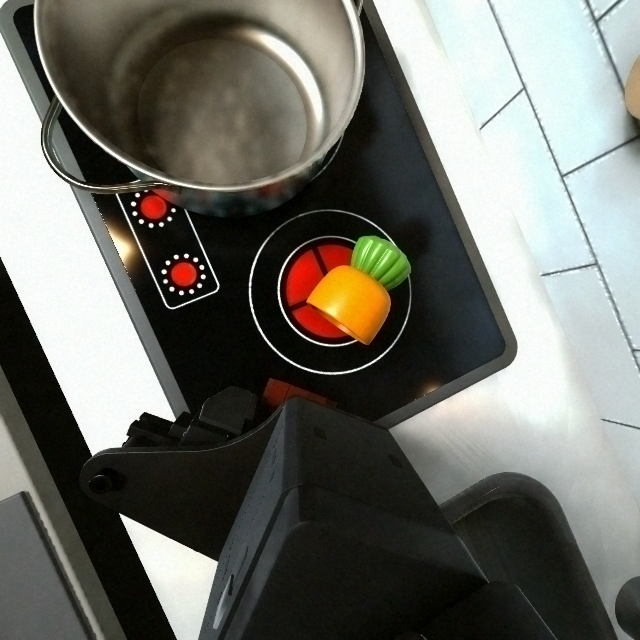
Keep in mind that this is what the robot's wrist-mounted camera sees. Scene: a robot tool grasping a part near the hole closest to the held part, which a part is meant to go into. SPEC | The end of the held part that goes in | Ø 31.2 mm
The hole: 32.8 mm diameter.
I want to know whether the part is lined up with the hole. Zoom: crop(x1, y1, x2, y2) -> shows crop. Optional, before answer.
crop(240, 290, 440, 490)
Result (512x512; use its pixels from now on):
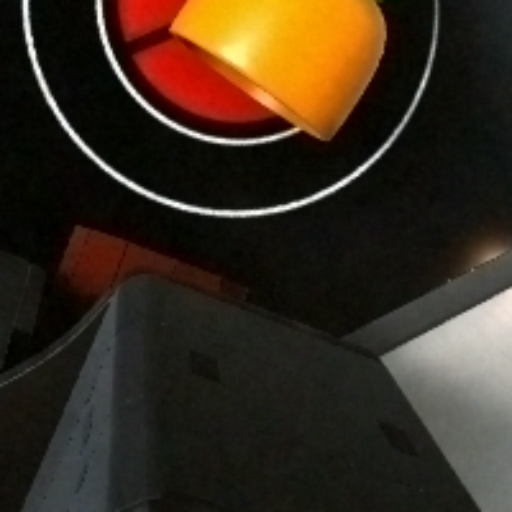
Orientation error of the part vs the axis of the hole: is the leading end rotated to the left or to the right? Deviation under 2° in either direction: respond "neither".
Left
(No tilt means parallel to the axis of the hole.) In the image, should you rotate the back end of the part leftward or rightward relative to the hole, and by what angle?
Leftward, 15°
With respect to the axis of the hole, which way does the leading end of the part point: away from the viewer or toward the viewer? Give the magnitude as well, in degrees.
Away, 11°
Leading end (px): (163, 256)
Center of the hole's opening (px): (247, 86)
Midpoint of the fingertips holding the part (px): (123, 363)
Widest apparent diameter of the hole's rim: 174 px
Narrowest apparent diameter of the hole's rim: 11 px
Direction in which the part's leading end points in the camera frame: [0.35, -0.91, 0.24]
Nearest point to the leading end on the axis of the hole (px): (146, 229)
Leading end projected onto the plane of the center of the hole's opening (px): (274, 98)
